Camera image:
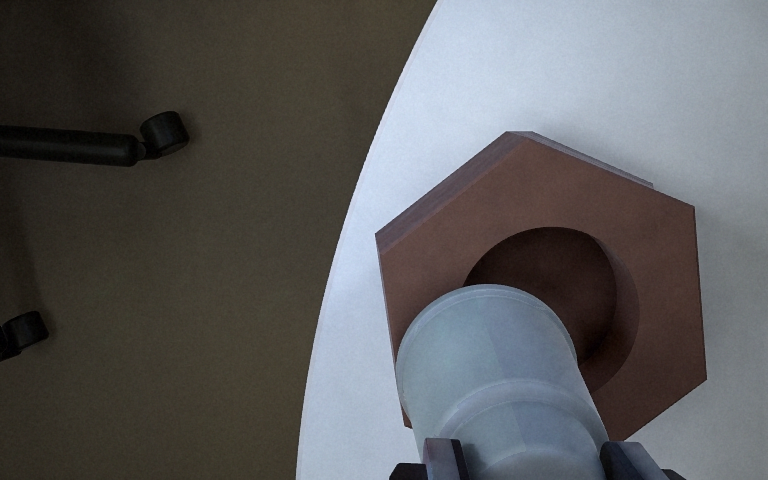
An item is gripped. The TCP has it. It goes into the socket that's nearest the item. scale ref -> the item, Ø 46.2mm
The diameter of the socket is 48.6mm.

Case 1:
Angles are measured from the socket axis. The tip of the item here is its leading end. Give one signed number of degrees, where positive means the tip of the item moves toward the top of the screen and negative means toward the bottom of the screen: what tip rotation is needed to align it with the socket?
-4

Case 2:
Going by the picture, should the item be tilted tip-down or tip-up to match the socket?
tip-down

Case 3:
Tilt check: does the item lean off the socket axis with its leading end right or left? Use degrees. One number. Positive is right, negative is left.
2

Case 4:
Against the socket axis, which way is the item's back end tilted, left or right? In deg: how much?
2 degrees left

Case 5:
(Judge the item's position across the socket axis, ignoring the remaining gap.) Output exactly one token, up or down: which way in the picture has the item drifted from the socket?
down
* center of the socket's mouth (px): (547, 318)
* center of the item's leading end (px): (484, 368)
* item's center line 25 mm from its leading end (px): (499, 410)
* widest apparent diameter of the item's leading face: 178 px
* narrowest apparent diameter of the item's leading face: 164 px
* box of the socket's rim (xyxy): [455, 226, 639, 406]
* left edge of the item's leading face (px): (395, 368)
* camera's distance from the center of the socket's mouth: 22.8 cm
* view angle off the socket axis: 21 degrees
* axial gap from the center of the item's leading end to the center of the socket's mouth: 2 mm
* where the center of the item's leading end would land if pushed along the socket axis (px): (483, 365)
